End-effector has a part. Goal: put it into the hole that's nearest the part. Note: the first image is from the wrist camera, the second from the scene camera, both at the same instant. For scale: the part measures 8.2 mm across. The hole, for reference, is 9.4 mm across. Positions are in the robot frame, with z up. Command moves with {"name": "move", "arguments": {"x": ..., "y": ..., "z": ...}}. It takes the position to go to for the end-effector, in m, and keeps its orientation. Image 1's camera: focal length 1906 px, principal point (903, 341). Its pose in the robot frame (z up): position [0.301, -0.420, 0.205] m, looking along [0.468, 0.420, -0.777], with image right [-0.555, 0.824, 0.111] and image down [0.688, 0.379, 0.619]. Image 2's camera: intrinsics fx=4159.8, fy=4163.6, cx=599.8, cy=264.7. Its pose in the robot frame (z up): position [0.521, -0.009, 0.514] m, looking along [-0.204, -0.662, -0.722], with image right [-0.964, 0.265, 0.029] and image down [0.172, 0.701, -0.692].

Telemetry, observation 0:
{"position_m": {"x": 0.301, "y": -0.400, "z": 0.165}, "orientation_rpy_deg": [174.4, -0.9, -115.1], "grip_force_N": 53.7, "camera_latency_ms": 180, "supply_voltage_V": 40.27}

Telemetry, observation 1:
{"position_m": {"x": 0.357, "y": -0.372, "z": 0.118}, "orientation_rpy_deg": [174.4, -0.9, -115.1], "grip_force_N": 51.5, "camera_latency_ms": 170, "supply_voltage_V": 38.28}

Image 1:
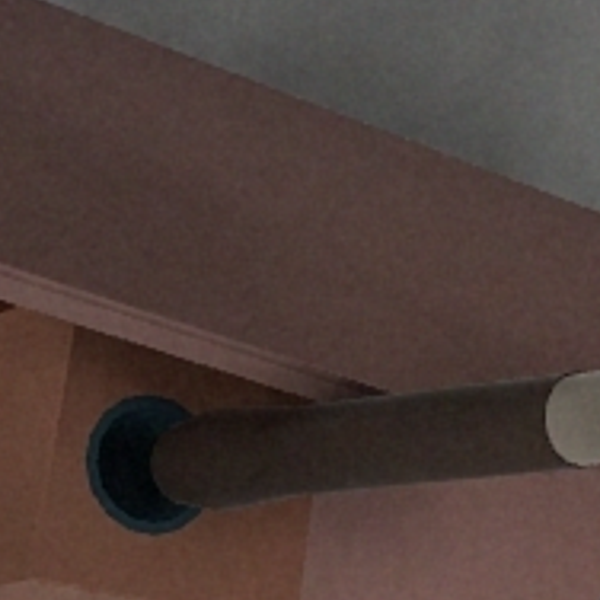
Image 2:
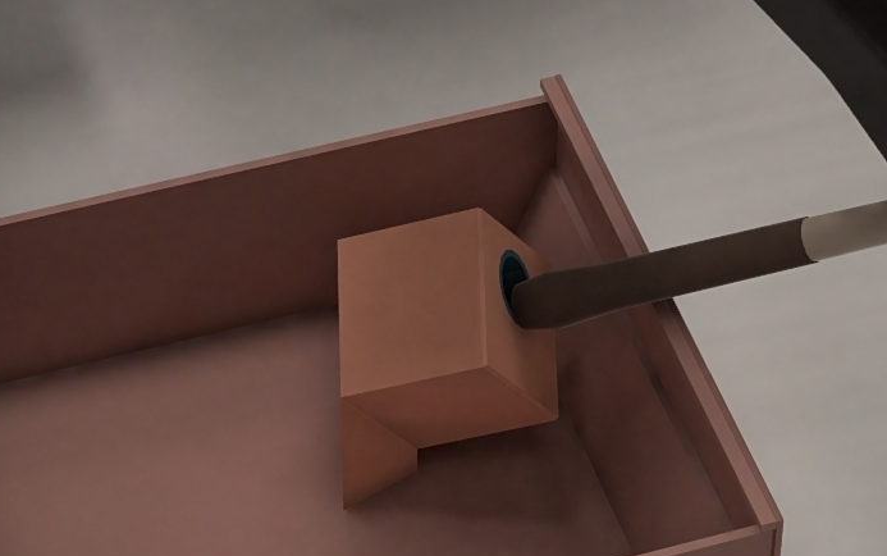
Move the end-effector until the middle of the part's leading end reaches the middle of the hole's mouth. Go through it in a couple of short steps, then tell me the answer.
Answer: Now at {"x": 0.357, "y": -0.372, "z": 0.118}
Move by {"x": 0.000, "y": -0.003, "z": 0.001}
x: 0.357 + 0.000 = 0.357
y: -0.372 - 0.003 = -0.375
z: 0.118 + 0.001 = 0.119
So: {"name": "move", "arguments": {"x": 0.357, "y": -0.375, "z": 0.119}}
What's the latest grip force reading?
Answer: 51.5 N
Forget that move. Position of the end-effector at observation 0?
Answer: {"x": 0.301, "y": -0.400, "z": 0.165}
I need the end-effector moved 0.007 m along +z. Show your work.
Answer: Now at {"x": 0.357, "y": -0.372, "z": 0.118}
Move by {"x": 0.000, "y": 0.000, "z": 0.007}
x: 0.357 + 0.000 = 0.357
y: -0.372 + 0.000 = -0.372
z: 0.118 + 0.007 = 0.125
So: {"name": "move", "arguments": {"x": 0.357, "y": -0.372, "z": 0.125}}
